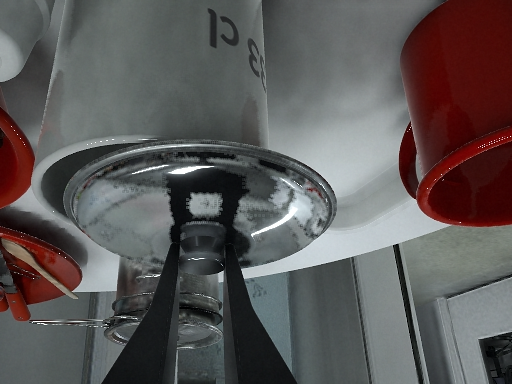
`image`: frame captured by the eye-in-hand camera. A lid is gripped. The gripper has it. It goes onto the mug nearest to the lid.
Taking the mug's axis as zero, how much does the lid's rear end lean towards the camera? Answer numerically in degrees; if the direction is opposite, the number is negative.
1
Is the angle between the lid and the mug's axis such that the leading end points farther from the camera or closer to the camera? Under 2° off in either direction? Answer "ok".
ok
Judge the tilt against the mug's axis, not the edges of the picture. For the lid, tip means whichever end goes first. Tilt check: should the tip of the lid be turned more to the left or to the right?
left
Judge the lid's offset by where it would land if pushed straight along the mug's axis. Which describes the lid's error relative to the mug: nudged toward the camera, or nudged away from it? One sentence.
It's nudged away from the camera.
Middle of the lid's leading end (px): (203, 213)
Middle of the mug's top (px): (157, 202)
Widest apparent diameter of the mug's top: 239 px
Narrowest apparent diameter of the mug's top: 105 px
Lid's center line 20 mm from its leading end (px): (201, 266)
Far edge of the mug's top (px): (160, 245)
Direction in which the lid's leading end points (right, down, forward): [-0.02, -0.88, 0.48]
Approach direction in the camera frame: [-0.05, -0.89, 0.46]
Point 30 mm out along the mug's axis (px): (153, 286)
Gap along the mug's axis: 2.0 mm
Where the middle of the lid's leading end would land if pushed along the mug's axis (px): (203, 208)
